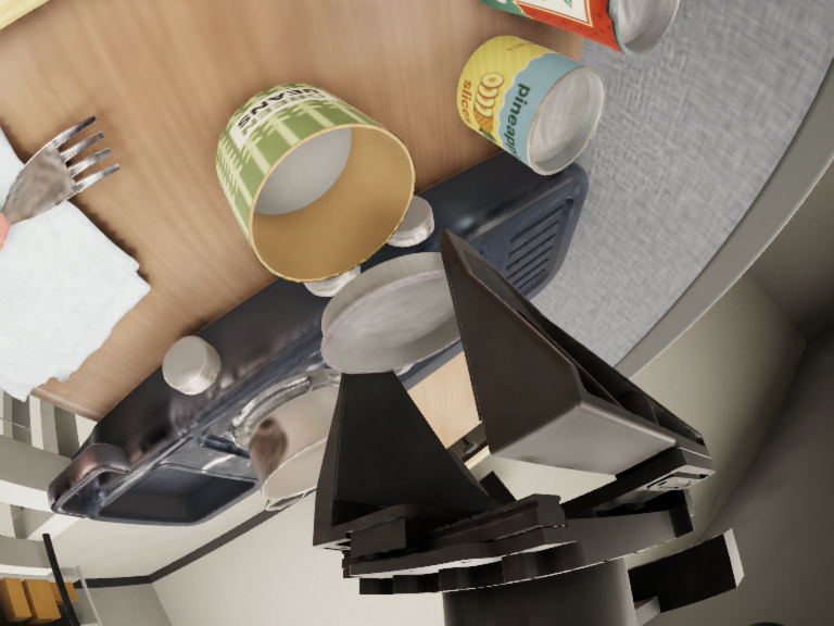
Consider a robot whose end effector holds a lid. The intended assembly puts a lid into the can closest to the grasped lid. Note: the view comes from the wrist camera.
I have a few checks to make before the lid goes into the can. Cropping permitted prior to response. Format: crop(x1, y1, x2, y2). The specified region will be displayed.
crop(110, 0, 550, 440)
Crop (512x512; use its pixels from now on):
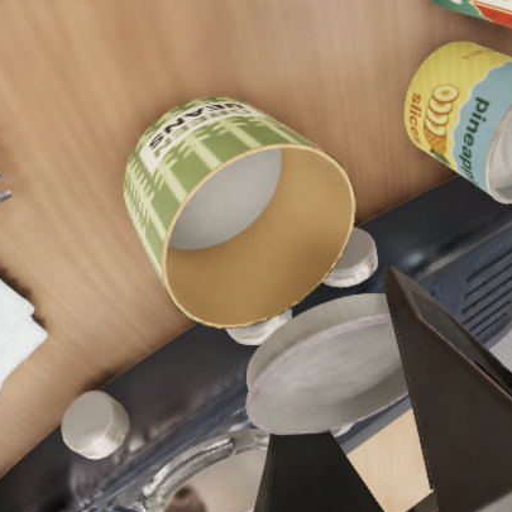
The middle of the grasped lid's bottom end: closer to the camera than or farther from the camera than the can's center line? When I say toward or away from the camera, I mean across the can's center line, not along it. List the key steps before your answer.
Leading end at (337, 357), can at (266, 244)
Gap along the axis ≈ 26.1 mm
Pushed straight in, it lands at (295, 306)
Its miss has a component of 65.2 px farther from the camera
Scale that way ≈ 2.07 px/mm
Offset = 65.2 / 2.07 = 31.5 mm
Answer: Farther
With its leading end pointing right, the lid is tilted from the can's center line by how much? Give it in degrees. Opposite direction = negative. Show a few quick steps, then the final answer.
Leading end at (337, 357)
10 mm back along its center line: (348, 383)
If it were straight, that would be at (355, 379)
The difference has a component of 7.9 px left
At about 3.28 px/mm, that's 7.9 / 3.28 = 2.4 mm
Its tail end leans asin(2.4 / 10) = 14° that way, so its leading end points right
Answer: 14
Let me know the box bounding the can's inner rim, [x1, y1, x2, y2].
[165, 148, 351, 324]
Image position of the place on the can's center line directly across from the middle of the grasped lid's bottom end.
(313, 299)
